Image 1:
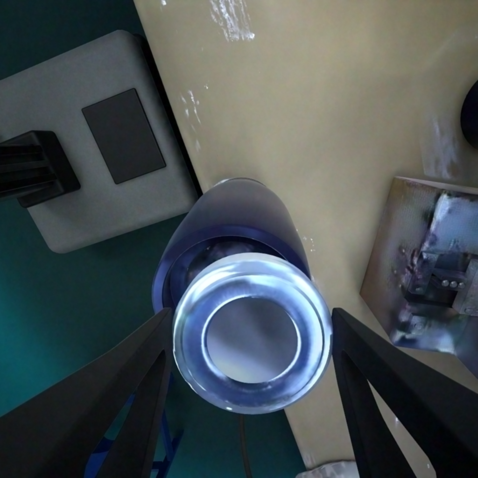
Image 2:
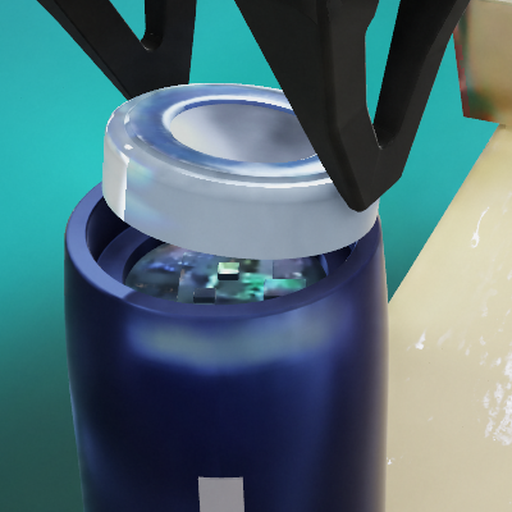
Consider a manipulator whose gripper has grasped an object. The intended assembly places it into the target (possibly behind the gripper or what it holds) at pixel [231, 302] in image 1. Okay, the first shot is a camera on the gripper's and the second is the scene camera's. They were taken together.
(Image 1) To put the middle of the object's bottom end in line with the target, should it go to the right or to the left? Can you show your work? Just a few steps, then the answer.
Leading end at (251, 324), target at (231, 302)
Gap along the axis ≈ 12.7 mm
Pushed straight in, it lands at (251, 308)
Its miss has a component of 19.6 px to the right
Scale that way ≈ 2.25 px/mm
Offset = 19.6 / 2.25 = 8.7 mm
So: Left
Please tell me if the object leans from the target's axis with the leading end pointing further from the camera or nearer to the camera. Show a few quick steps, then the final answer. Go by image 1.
If it were straight, the object would be seen about 34° from end-on
It's seen about 24° from end-on
Its back end leans 34 - 24 = 10° nearer to the camera, so its leading end points further from the camera
So: Further
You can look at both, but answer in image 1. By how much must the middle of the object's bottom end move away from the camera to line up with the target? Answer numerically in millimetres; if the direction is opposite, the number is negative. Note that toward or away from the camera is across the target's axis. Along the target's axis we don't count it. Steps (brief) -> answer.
Image 1: leading end at (251, 324), target at (231, 302)
Image 2: leading end at (240, 194), target at (223, 223)
Let g be the gap along the axis, d the offset away from image 1's camera, and s the offset to the right in image 1
s ≈ 8.7 mm
In image 1 it looks 8.0 mm out along the axis: 0.5 g + 0.87 d - 0.05 s = 8.0
In image 2 it looks 6.2 mm out along the axis: 0.84 g - 0.37 d - 0.4 s = 6.2
Solving: g = 12.6 mm, d = 2.5 mm
So: -2.5
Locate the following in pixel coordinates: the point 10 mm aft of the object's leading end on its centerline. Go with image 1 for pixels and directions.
(251, 335)
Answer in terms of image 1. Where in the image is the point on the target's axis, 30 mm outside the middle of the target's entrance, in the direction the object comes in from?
(227, 345)
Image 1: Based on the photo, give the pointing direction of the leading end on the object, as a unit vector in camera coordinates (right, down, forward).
[0.02, -0.14, 0.99]
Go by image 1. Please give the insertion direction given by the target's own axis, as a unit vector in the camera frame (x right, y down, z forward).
[0.04, -0.31, 0.95]
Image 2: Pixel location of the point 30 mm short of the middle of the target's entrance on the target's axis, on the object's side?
(218, 106)
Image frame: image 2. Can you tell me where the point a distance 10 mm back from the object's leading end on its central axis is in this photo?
(245, 151)
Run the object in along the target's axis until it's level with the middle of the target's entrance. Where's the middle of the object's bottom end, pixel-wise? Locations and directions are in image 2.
(242, 242)
